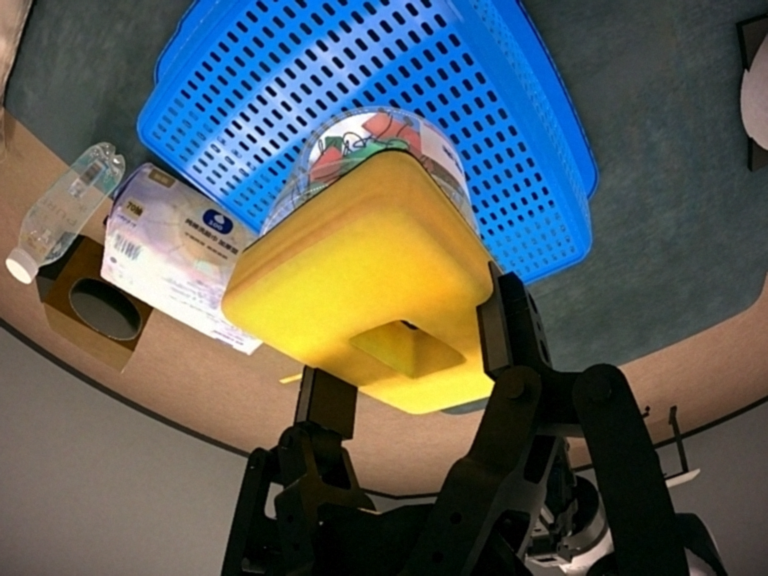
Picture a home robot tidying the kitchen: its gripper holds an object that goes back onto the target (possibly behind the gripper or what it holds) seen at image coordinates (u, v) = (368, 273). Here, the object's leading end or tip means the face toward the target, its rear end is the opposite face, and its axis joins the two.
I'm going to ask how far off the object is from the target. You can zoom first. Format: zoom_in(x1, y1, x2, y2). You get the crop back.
zoom_in(170, 70, 640, 540)
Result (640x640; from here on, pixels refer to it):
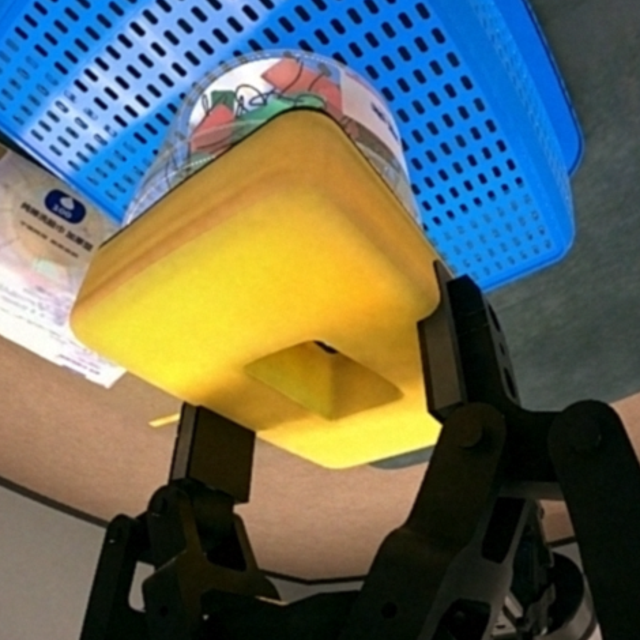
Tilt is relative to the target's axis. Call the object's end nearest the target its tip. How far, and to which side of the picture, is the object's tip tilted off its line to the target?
2.5° to the left
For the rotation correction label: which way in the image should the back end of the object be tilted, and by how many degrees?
Left, 2.5°
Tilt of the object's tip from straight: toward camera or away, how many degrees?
Toward, 2.0°
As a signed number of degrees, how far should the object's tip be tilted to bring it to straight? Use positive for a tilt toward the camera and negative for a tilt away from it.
-2.0°
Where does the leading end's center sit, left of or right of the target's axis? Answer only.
right
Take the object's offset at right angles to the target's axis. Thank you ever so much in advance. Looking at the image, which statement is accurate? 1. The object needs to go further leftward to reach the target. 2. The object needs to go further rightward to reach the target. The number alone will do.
1
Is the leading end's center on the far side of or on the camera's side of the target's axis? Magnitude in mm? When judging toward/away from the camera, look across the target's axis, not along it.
camera's side, 9.8 mm
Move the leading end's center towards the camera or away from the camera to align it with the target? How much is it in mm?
away, 9.8 mm
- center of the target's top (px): (270, 277)
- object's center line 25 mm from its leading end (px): (327, 389)
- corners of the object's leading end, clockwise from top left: (83, 255), (311, 89), (508, 348), (329, 411)
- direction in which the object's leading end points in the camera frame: [0.01, -0.78, 0.62]
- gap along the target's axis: 19.4 mm
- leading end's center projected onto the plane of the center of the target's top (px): (324, 258)
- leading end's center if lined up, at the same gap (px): (265, 326)
